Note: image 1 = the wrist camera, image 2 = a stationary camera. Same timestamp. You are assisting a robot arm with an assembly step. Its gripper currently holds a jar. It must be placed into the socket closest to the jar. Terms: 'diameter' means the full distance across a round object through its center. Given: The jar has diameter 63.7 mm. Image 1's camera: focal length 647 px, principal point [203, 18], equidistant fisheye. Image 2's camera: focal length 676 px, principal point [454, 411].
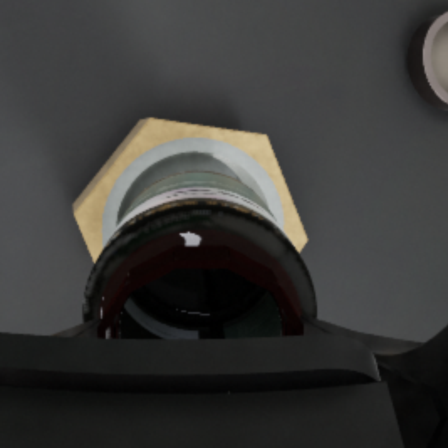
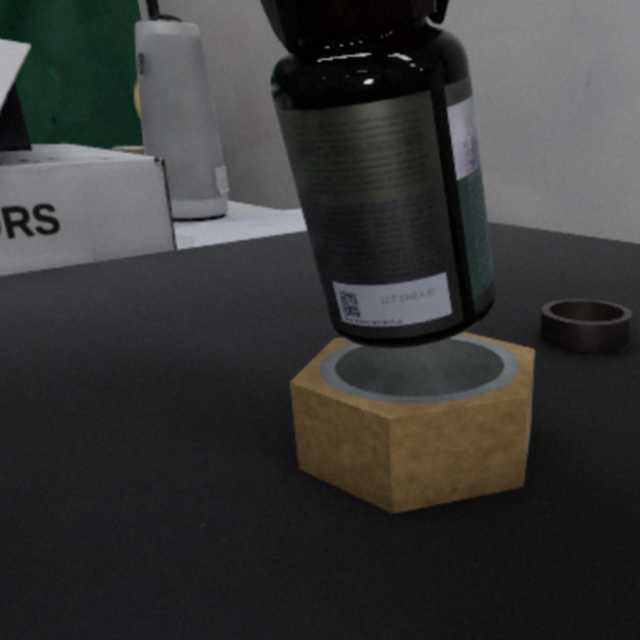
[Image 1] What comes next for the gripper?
Tilt the jar's tail end 11° to the right and 4° toward the top of the picture, pivoting on its leading end. Move the jar 3.5 mm to the right and 3.8 mm toward the top of the picture. Then slide it straight in.

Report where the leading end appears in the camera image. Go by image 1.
[197, 247]

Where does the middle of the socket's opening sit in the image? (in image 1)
[195, 229]

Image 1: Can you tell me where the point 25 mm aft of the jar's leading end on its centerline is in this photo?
[198, 262]

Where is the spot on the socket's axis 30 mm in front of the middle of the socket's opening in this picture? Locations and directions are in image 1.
[210, 240]

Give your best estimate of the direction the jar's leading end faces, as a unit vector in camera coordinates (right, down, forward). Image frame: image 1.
[-0.01, 0.12, 0.99]

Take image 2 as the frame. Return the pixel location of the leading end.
[415, 314]

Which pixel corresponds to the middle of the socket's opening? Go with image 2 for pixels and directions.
[419, 363]

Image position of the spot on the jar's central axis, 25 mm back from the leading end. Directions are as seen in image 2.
[403, 252]

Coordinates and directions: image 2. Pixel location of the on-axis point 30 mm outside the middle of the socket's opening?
[418, 291]

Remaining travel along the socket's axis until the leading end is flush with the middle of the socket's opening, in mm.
22.2 mm

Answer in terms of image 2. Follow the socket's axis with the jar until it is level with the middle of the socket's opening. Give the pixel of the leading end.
[416, 367]

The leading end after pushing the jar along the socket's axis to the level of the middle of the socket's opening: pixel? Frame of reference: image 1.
[187, 238]
